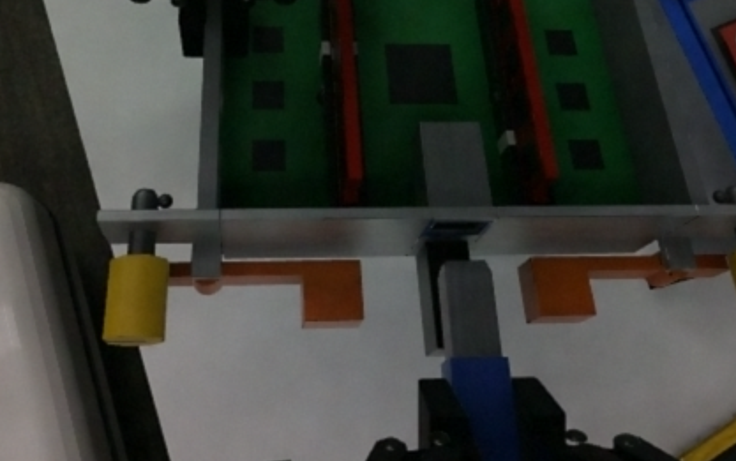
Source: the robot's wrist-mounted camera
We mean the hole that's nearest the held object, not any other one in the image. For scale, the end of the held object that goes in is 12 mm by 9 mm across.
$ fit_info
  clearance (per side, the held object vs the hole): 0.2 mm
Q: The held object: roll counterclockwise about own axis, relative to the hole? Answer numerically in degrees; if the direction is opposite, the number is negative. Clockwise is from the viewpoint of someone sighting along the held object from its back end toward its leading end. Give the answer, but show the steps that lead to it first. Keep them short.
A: Across its leading end, its midline runs from (441, 263) to (484, 263)
Matched to the hole, that would run from (442, 263) to (484, 263)
So it's rolled about 2° counterclockwise
Answer: 2

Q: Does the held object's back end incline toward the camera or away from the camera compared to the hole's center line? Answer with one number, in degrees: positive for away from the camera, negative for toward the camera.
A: 1

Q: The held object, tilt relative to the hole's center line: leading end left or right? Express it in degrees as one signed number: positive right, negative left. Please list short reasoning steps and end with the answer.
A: Leading end at (463, 263)
30 mm back along its center line: (477, 391)
If it were straight, that would be at (479, 391)
The difference has a component of 2.0 px left
At about 4.28 px/mm, that's 2.0 / 4.28 = 0.5 mm
Its back end leans asin(0.5 / 30) = 1° that way, so its leading end points right
Answer: 1

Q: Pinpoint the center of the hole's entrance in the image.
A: (456, 229)

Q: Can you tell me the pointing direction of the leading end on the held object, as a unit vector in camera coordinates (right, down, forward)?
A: [-0.02, -0.88, 0.48]

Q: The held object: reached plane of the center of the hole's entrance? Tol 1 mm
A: no

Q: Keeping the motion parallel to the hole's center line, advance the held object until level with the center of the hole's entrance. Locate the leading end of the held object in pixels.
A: (458, 226)
